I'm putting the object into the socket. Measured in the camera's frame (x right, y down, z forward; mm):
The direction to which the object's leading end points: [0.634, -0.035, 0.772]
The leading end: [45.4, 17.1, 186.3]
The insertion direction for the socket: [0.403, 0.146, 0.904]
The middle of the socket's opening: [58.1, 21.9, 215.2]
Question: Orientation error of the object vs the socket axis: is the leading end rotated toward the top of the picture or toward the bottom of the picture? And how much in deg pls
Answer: 9.1° up

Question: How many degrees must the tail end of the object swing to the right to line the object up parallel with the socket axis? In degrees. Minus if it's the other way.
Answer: 16.0

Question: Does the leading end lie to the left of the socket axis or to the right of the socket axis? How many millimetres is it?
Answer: 0 mm
